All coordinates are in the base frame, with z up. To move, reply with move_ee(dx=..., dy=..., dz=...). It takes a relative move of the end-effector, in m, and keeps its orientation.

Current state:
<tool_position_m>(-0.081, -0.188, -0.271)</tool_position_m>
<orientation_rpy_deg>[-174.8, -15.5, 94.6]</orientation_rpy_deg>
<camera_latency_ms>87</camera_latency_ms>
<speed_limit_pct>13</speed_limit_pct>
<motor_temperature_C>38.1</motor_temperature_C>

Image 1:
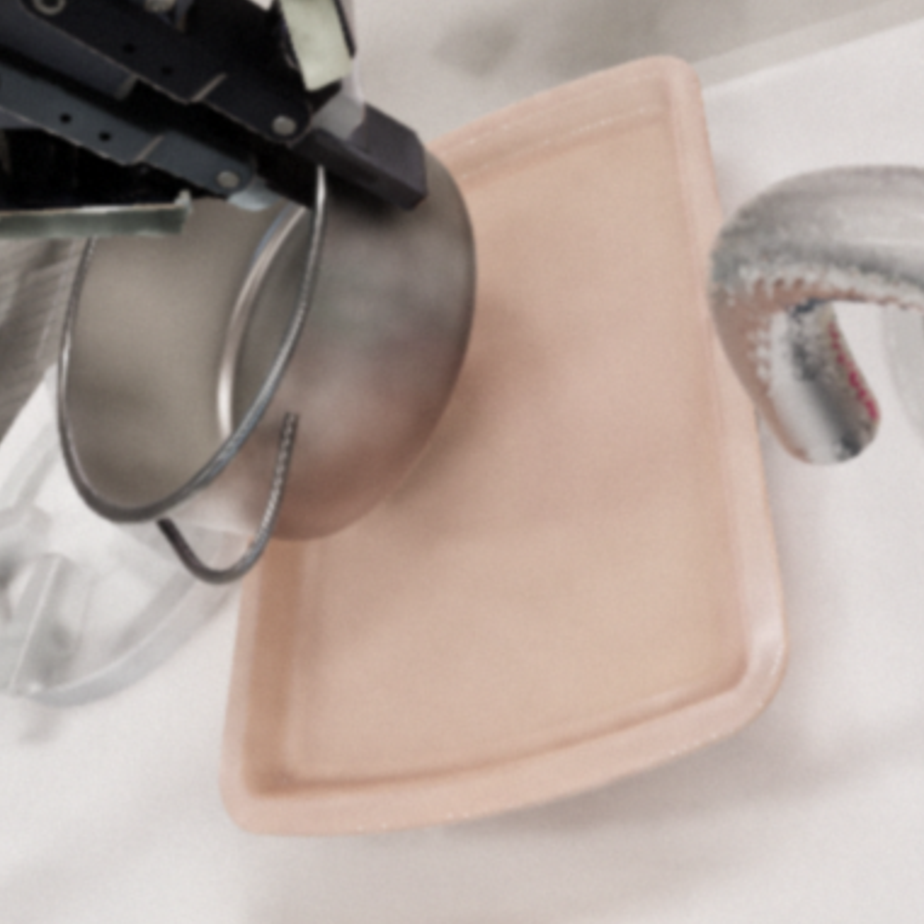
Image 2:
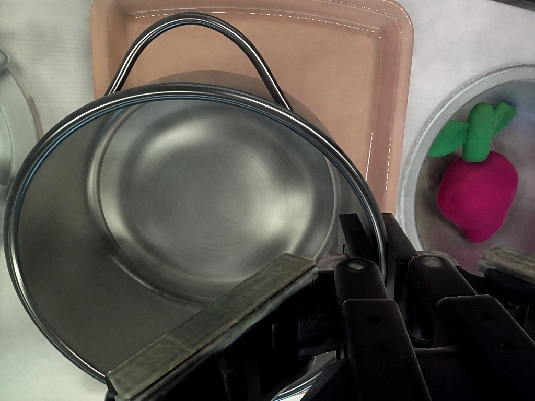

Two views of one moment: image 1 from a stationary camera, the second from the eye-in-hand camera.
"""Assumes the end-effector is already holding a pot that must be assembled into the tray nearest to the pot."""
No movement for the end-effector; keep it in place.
move_ee(dx=0.000, dy=0.000, dz=0.000)
